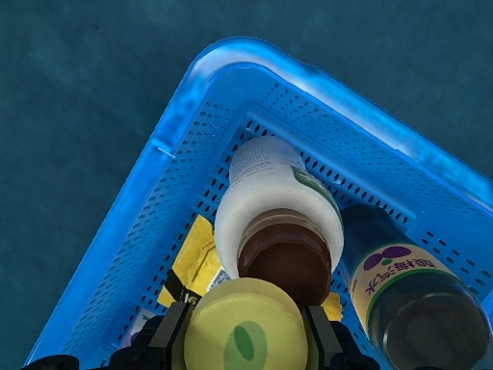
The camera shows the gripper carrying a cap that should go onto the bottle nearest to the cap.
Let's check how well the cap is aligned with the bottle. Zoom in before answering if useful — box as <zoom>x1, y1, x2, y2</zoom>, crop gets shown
<zoom>140, 100, 410, 370</zoom>
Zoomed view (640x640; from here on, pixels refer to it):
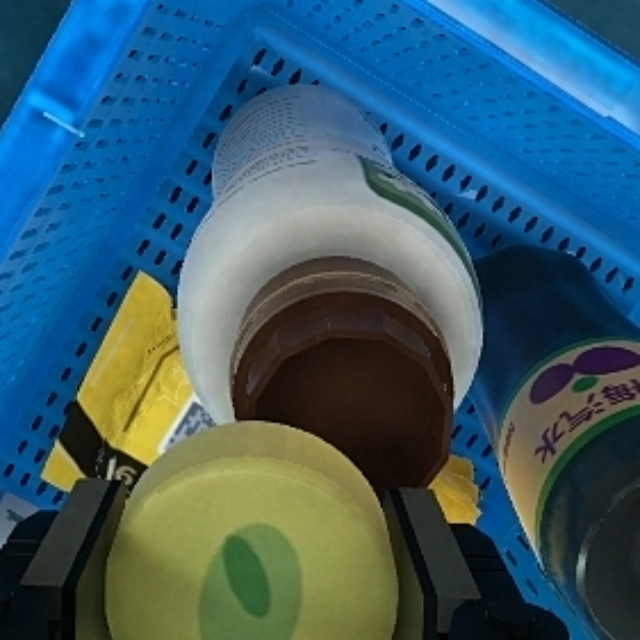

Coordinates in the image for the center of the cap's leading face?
(253, 545)

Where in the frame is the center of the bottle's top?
(349, 427)

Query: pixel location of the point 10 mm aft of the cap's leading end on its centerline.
(251, 581)

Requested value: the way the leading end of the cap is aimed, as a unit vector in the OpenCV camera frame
[0.03, -0.16, 0.99]

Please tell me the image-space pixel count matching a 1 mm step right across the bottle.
6.2

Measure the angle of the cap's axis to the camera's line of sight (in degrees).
28

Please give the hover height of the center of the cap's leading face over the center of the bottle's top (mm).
16.0

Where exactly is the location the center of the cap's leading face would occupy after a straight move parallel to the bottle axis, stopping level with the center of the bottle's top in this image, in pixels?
(254, 491)

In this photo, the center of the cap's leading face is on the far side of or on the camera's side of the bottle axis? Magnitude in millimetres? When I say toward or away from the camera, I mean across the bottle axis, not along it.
10.0 mm to the far side

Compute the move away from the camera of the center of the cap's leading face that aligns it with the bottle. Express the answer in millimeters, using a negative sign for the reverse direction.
-10.0

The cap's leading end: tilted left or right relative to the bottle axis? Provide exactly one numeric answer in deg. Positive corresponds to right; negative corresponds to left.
1

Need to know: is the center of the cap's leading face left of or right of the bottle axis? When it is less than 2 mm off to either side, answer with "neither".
left

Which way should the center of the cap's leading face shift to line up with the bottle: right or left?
right
